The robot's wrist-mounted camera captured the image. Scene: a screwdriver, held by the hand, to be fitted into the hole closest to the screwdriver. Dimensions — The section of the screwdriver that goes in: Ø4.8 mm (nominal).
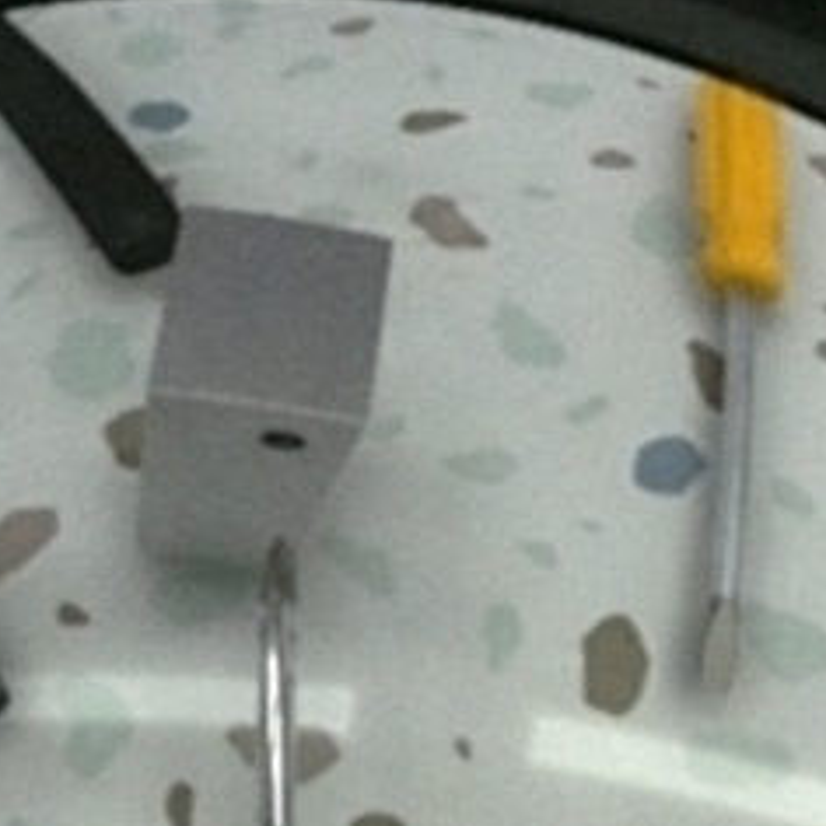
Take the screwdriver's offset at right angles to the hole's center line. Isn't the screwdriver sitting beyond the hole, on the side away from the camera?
No
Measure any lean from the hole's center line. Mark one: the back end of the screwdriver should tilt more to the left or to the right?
left
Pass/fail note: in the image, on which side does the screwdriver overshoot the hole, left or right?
Right
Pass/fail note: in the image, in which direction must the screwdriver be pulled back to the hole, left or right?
Left
